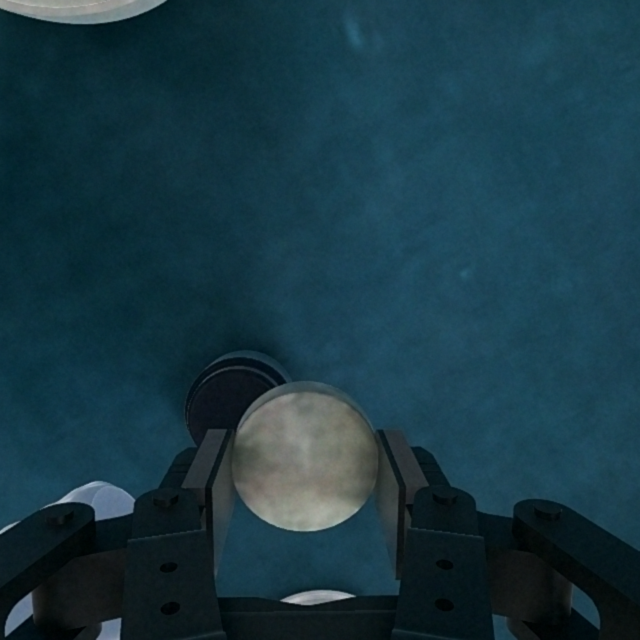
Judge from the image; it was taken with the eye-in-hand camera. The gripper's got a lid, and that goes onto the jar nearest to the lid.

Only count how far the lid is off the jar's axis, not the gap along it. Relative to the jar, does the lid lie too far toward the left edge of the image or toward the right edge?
It lies too far toward the right edge.
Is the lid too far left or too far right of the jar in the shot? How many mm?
Right, 23.2 mm
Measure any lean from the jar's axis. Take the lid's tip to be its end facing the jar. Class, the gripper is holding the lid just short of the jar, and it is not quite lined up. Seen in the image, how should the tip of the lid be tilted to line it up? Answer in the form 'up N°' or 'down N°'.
down 6.5°
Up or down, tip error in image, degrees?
Up 6.5°
